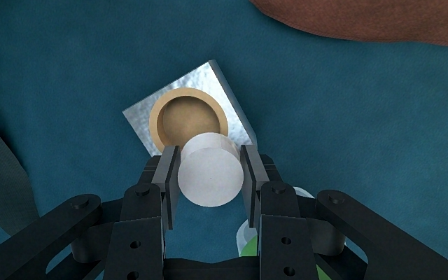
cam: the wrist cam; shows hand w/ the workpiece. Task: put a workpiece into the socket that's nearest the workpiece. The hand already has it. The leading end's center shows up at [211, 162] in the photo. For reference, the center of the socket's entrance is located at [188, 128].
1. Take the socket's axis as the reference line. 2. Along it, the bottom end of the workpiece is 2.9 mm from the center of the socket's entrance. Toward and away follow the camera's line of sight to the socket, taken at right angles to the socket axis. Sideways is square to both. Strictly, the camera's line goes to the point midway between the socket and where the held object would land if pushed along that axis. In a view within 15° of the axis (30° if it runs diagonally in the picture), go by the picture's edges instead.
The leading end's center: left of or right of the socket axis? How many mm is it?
18.5 mm right
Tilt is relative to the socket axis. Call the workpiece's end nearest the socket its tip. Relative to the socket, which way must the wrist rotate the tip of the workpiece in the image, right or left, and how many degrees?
Right, 6 degrees
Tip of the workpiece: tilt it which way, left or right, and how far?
6° to the right
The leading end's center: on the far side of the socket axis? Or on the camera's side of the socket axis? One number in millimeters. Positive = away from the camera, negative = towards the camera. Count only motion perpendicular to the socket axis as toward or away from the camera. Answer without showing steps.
10.2
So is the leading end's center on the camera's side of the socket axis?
no
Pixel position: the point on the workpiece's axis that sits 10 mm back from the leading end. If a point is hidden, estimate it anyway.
[210, 170]
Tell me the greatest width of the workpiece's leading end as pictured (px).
62
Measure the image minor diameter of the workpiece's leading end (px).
58
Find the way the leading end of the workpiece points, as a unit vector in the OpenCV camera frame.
[-0.04, -0.31, 0.95]
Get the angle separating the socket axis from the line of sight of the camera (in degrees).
19
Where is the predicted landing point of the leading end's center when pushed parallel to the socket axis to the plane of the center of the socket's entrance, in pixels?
[211, 160]
